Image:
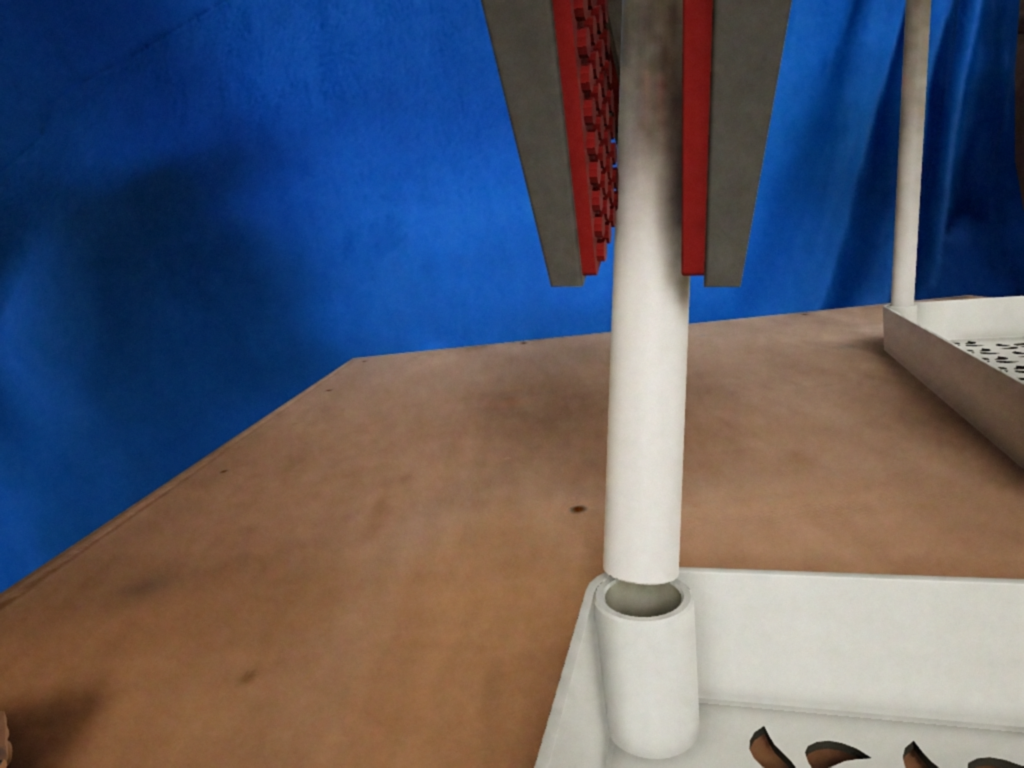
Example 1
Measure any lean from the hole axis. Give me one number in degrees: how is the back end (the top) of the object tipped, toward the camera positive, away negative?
-11°
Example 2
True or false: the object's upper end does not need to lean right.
true
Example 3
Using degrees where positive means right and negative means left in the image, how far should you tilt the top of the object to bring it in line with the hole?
-6°
